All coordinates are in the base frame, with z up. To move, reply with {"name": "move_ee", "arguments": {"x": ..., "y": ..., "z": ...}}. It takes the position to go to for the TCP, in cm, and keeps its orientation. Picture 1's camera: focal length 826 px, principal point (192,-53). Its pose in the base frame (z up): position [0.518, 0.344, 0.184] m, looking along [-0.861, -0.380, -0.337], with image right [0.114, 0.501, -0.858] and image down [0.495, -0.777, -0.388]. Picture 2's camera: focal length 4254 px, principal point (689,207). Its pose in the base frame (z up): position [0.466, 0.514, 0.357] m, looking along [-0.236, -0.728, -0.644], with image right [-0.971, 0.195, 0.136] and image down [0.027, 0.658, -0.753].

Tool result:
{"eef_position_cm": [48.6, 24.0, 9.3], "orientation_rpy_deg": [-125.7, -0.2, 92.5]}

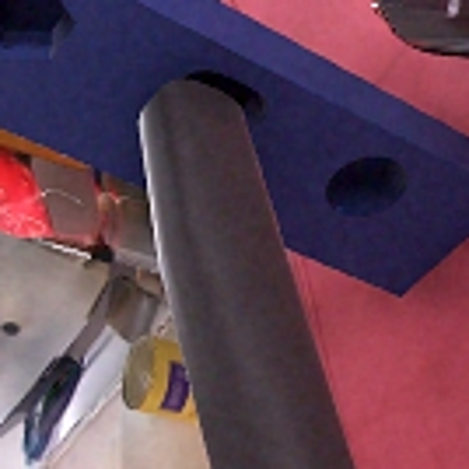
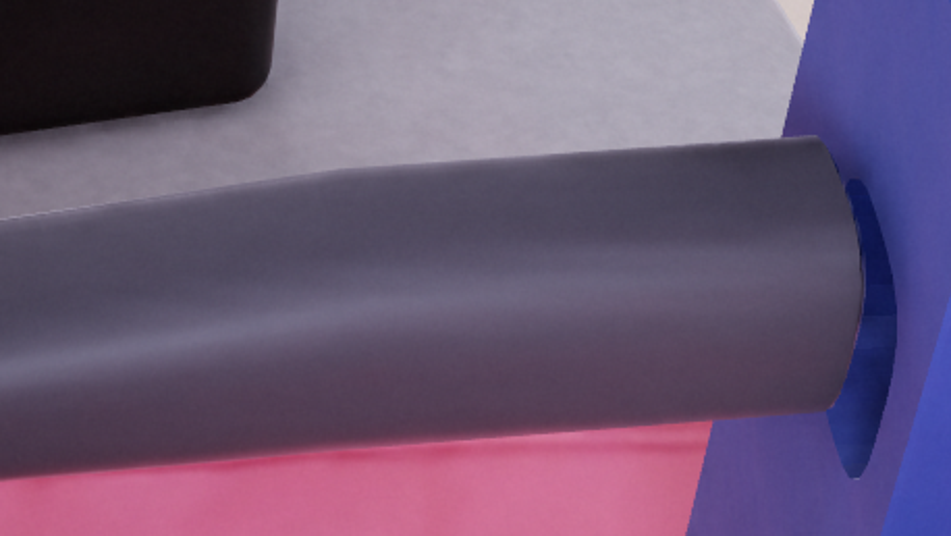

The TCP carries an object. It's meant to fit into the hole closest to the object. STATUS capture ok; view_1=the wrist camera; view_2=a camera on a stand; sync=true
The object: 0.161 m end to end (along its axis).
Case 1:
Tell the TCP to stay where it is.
{"name": "move_ee", "arguments": {"x": 48.6, "y": 24.0, "z": 9.3}}
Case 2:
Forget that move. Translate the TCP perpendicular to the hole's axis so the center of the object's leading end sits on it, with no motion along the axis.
{"name": "move_ee", "arguments": {"x": 48.6, "y": 24.1, "z": 8.7}}
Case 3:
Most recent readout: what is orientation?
[-125.7, -0.2, 92.5]
